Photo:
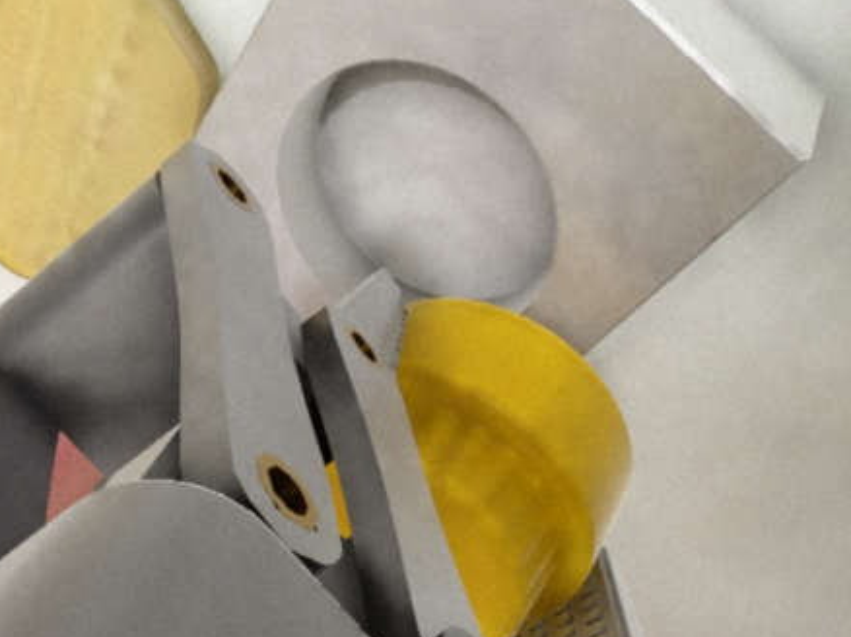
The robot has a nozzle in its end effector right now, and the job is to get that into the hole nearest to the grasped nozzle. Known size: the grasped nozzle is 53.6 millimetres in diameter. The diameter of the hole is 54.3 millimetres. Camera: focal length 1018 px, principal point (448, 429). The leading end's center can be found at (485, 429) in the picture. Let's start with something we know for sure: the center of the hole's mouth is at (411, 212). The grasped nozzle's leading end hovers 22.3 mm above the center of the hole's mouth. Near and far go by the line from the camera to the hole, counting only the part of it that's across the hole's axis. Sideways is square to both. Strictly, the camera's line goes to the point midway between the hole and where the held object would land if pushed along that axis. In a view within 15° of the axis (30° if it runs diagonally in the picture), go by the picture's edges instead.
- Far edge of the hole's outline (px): (351, 311)
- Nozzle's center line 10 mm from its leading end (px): (461, 465)
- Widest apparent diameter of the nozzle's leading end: 308 px
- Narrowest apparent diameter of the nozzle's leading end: 214 px
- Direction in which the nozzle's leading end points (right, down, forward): [0.43, -0.60, 0.68]
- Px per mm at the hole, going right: 5.6
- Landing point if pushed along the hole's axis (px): (523, 361)
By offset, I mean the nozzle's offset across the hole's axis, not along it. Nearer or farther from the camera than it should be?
farther
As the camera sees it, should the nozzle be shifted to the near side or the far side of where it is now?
the near side
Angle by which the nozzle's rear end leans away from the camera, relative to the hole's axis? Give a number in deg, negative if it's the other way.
5
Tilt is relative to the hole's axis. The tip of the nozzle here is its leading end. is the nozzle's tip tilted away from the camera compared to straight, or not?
no
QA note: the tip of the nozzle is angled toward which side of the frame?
Right
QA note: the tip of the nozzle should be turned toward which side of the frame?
Left
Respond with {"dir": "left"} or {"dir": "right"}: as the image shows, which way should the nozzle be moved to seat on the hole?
{"dir": "left"}
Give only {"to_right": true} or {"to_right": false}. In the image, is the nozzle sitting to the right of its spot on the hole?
{"to_right": true}
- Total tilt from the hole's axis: 5°
